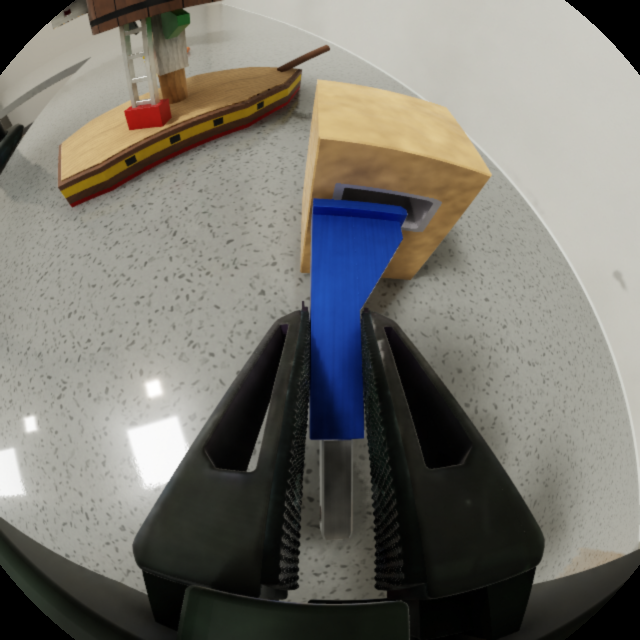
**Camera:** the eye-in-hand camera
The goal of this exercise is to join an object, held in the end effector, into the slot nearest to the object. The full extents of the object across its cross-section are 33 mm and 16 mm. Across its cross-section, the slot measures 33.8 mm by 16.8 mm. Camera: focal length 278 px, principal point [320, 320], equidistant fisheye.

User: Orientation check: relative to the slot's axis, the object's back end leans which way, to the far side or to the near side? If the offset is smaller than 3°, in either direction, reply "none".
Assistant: none
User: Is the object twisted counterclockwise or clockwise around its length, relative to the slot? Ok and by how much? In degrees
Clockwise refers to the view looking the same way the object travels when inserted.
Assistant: 3° counterclockwise
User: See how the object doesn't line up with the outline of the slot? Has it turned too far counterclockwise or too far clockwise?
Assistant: counterclockwise
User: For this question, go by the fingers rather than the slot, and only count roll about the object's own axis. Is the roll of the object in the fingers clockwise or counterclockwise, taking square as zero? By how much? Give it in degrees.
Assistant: 7° clockwise
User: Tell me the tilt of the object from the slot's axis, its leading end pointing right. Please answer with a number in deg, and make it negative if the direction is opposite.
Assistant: +1
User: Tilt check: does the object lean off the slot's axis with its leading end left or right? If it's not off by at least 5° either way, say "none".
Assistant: none
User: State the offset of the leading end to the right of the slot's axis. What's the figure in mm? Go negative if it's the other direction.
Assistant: -10.4
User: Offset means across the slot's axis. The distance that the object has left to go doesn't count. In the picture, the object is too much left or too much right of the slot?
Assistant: Too much left
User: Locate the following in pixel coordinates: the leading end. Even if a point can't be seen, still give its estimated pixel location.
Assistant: [357, 216]
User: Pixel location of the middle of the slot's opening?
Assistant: [384, 209]
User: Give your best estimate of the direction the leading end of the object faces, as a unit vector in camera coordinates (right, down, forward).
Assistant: [0.00, -0.94, 0.35]
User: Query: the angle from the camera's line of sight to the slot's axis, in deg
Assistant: 47
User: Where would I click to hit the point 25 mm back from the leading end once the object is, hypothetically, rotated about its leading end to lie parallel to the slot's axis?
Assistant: [364, 274]
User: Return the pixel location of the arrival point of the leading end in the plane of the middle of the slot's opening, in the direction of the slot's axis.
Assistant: [356, 211]
